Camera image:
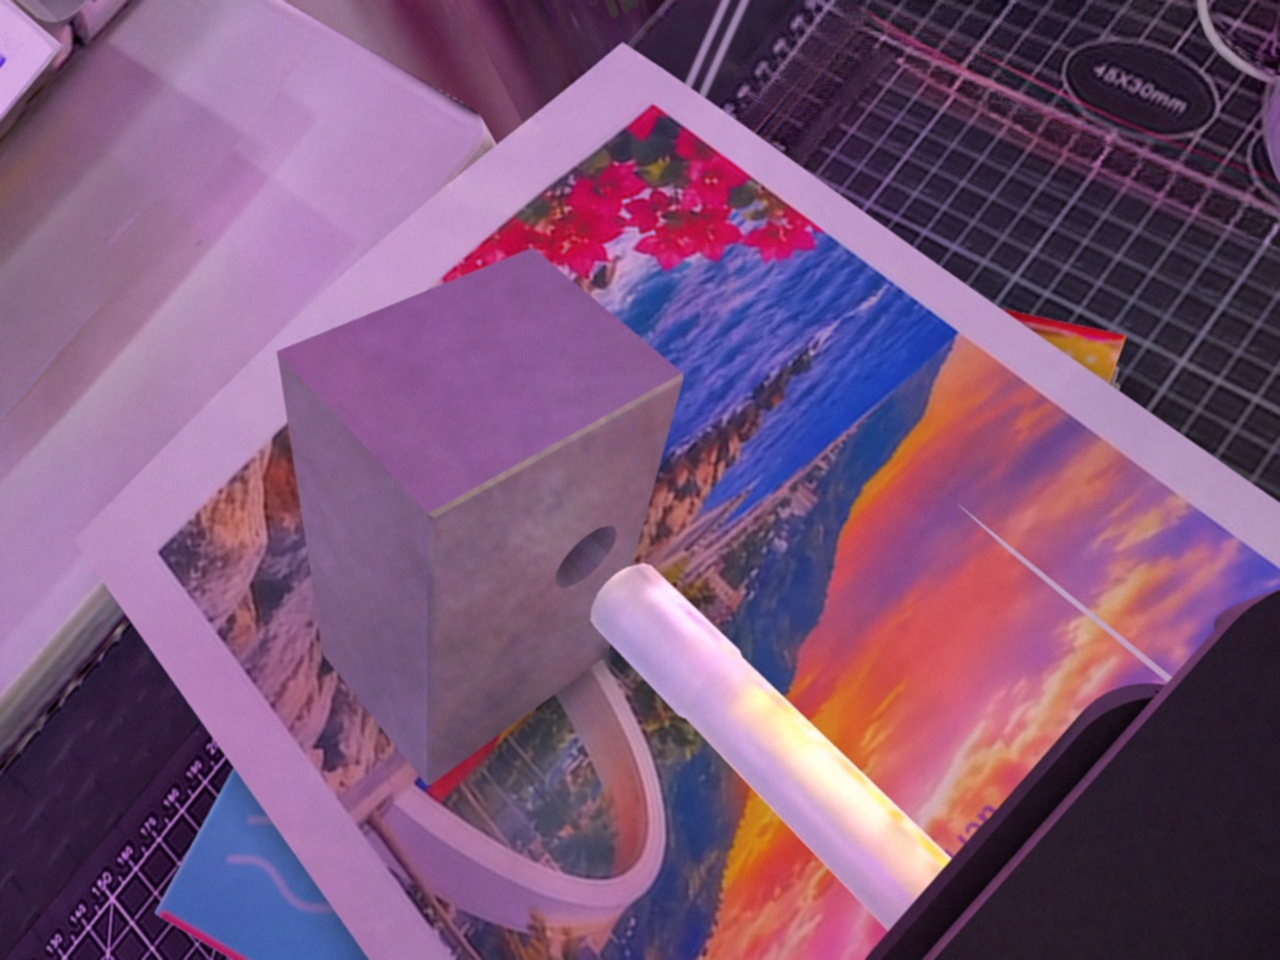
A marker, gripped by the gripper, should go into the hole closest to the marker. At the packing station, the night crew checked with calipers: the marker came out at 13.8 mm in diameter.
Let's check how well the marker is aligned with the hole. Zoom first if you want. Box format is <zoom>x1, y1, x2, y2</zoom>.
<zoom>450, 440, 820, 810</zoom>
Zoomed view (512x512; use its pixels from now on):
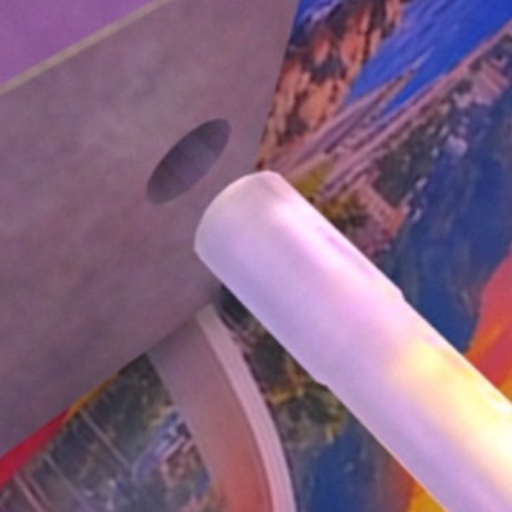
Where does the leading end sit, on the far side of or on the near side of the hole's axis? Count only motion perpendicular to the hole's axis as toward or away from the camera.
Near side
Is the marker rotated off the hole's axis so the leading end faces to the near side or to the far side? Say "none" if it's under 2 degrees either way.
Far side
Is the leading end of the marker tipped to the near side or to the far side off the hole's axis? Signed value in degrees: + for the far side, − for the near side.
8.2
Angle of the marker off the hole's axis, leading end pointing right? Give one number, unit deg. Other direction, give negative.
-0.1
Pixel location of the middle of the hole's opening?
(188, 162)
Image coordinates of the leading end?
(233, 209)
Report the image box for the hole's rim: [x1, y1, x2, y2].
[145, 119, 229, 204]
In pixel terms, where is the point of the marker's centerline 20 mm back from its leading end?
(343, 320)
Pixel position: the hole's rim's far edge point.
(203, 176)
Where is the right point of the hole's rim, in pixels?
(229, 121)
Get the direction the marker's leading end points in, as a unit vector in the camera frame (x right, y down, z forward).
[-0.64, -0.57, 0.52]
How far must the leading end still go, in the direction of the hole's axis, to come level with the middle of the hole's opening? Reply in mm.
12.2 mm
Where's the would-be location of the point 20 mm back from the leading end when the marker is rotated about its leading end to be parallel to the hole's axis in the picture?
(348, 325)
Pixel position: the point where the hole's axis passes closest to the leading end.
(251, 224)
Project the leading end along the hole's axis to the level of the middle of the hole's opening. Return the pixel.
(167, 144)
